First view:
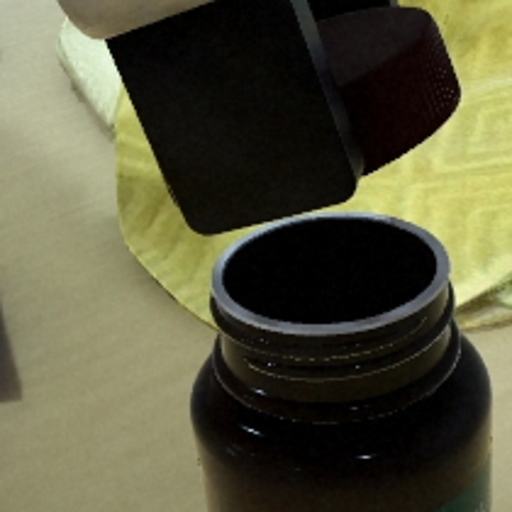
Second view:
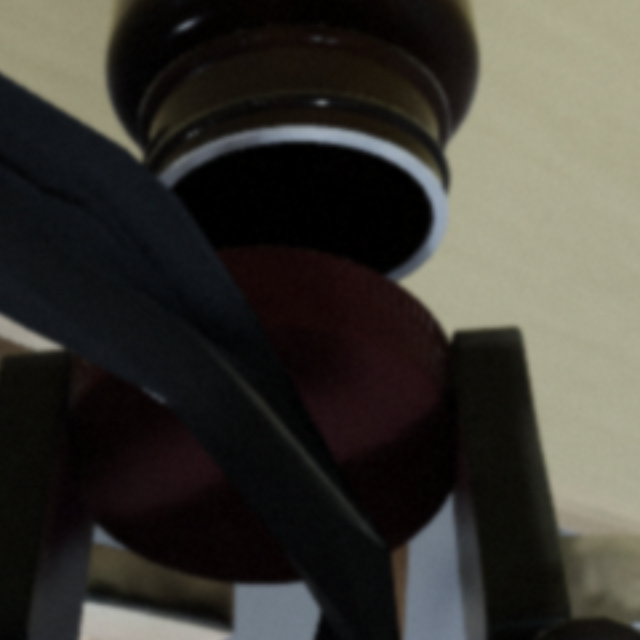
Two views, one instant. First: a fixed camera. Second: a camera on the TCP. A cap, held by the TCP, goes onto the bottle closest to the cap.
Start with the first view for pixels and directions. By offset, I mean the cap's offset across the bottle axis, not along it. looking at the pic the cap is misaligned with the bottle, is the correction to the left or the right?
to the right
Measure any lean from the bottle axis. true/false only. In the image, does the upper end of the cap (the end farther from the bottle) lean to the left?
true
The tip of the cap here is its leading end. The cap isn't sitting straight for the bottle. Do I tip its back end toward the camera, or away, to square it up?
Toward
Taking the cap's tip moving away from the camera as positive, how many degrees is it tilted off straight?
-5°
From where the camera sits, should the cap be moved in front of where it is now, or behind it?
behind
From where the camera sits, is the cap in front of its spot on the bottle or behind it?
in front
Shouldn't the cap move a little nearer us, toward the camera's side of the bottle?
No
